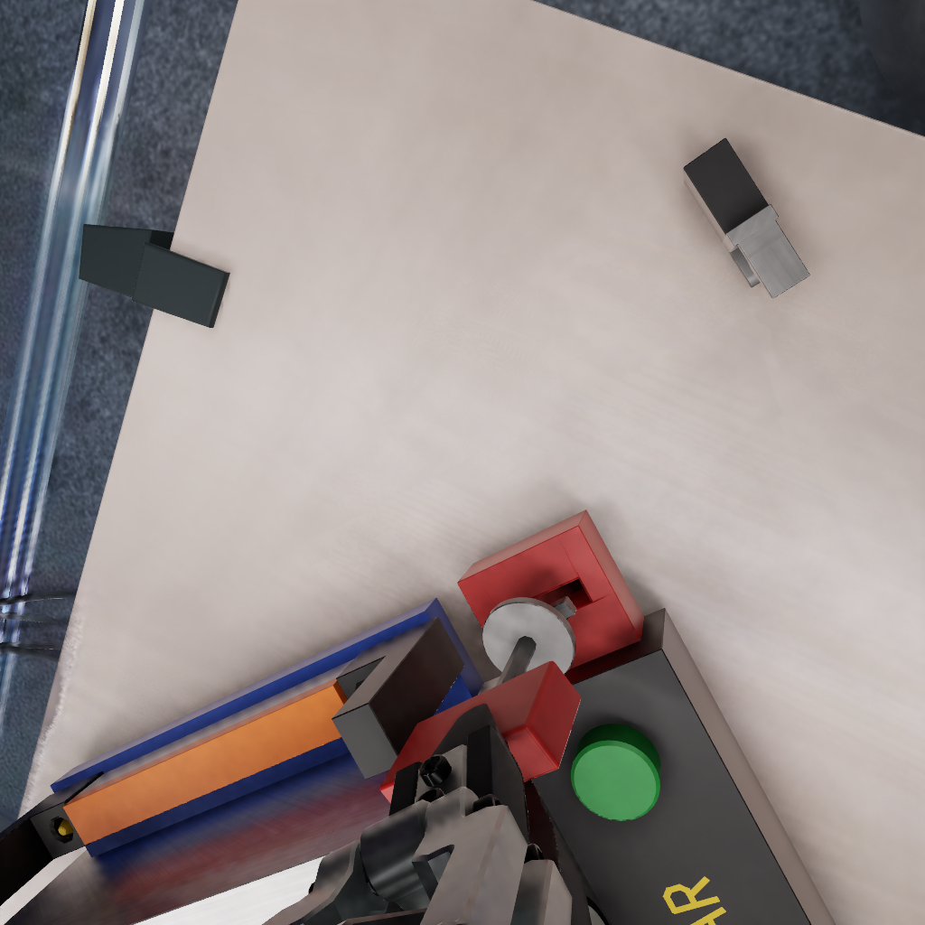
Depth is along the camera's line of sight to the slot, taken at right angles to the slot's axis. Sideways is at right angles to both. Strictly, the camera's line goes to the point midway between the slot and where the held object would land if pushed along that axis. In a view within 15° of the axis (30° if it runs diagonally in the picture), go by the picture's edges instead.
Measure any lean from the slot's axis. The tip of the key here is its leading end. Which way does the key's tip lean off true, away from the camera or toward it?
Toward
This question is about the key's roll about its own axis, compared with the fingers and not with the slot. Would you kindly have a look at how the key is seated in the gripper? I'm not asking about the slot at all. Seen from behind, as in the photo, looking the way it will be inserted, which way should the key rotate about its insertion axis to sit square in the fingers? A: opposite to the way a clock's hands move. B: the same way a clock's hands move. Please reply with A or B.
B
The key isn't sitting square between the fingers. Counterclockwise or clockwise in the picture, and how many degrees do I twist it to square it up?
Clockwise, 7°
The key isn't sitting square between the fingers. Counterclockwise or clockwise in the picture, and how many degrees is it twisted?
Counterclockwise, 7°
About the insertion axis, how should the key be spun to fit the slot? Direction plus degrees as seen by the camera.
CW 6°
